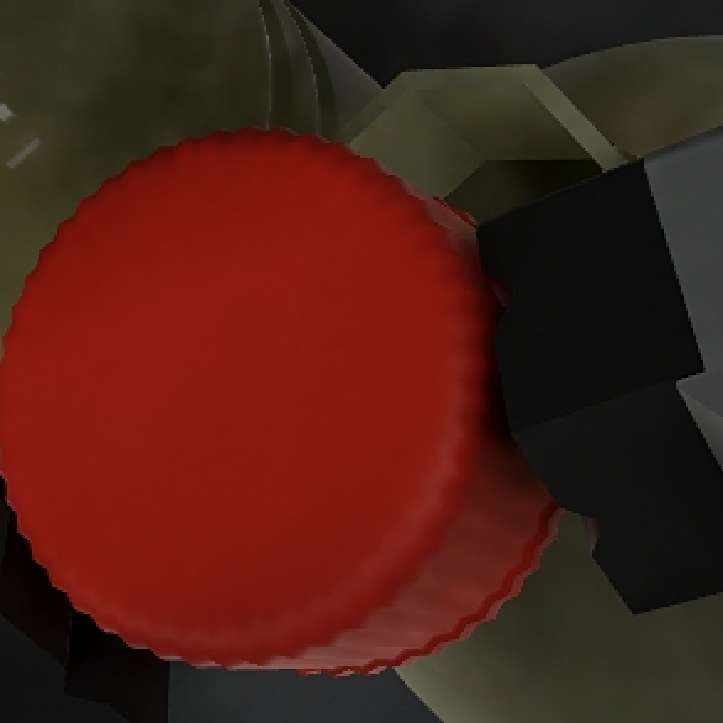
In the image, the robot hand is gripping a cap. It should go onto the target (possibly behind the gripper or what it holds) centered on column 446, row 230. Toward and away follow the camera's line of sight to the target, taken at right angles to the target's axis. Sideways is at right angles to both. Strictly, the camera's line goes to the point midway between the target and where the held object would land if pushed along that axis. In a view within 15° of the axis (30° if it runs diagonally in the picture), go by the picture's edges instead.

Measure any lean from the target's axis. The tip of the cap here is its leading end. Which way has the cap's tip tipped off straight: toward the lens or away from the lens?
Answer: Away from the lens, by 7°.

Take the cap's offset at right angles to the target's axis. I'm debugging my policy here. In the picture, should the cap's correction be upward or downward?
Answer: Upward
